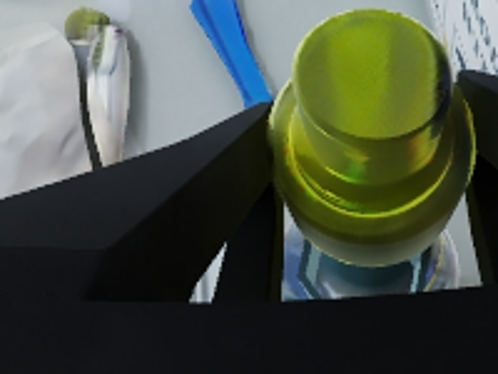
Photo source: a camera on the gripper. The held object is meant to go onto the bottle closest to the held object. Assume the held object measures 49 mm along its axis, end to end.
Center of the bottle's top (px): (365, 262)
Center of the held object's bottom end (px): (370, 180)
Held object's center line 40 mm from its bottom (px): (372, 101)
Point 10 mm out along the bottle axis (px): (365, 253)

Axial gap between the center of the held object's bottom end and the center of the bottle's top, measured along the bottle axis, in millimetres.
Unclear from nearly end-on: about 3 to 18 mm. A look from the side would settle it.
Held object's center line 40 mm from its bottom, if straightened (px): (372, 87)
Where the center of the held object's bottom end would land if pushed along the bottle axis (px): (369, 201)

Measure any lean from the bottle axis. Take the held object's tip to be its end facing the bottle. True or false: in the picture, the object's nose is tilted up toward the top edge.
True

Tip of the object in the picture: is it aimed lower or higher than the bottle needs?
higher

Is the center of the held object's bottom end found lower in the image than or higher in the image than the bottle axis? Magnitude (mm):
Higher, 11.2 mm

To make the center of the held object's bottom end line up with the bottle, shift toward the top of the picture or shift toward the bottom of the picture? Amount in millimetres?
Down, 11.2 mm
